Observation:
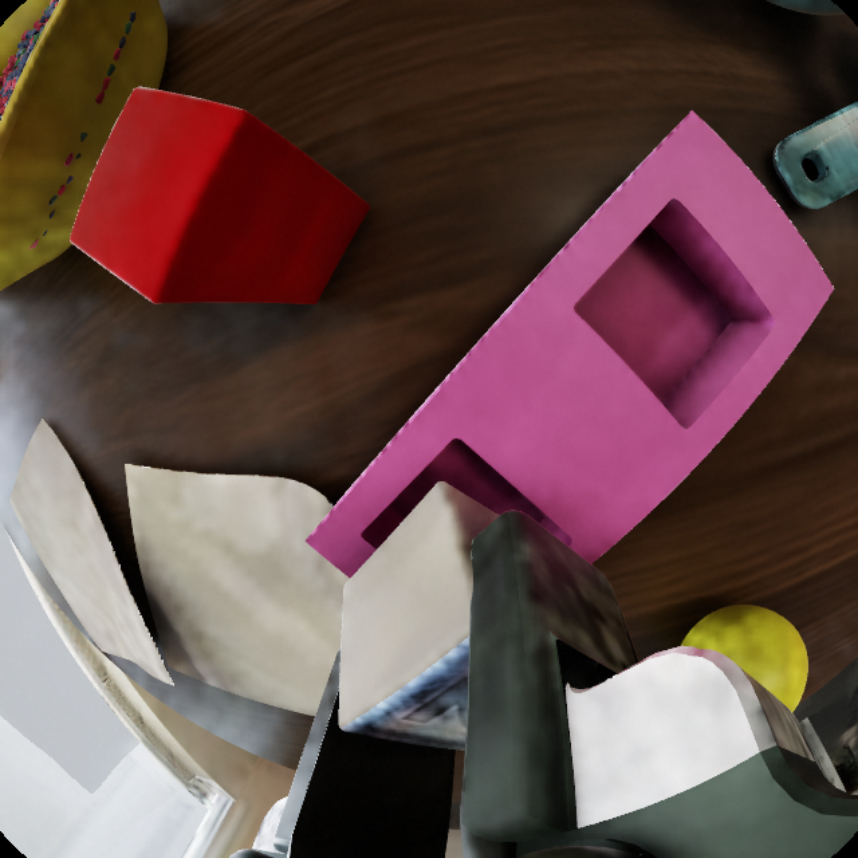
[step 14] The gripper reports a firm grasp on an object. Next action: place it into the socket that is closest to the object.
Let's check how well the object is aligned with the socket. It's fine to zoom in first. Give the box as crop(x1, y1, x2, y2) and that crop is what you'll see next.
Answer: crop(300, 370, 690, 760)
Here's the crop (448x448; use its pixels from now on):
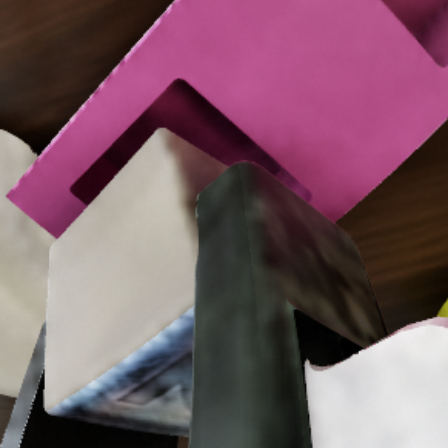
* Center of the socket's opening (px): [188, 195]
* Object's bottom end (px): [175, 229]
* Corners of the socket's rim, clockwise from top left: [177, 73], [315, 195], [196, 289], [67, 189]
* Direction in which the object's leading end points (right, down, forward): [-0.14, -0.39, 0.91]
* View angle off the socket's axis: 31 degrees
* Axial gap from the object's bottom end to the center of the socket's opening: 7.1 mm
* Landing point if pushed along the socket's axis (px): [180, 204]
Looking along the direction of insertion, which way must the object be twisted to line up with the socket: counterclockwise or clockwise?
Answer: clockwise
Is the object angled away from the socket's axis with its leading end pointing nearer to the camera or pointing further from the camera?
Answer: Nearer
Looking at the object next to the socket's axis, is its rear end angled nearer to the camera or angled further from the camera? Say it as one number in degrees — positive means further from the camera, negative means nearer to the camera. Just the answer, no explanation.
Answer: 6
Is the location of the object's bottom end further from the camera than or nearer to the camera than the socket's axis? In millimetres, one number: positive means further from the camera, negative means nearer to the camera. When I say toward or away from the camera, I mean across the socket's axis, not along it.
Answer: 2.0
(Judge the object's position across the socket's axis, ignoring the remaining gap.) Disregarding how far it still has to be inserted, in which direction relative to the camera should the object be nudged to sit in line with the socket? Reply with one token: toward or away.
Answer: toward
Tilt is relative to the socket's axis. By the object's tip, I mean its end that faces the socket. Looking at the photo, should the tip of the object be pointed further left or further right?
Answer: It should be pointed further right.
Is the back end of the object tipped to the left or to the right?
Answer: right
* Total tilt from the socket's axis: 19 degrees
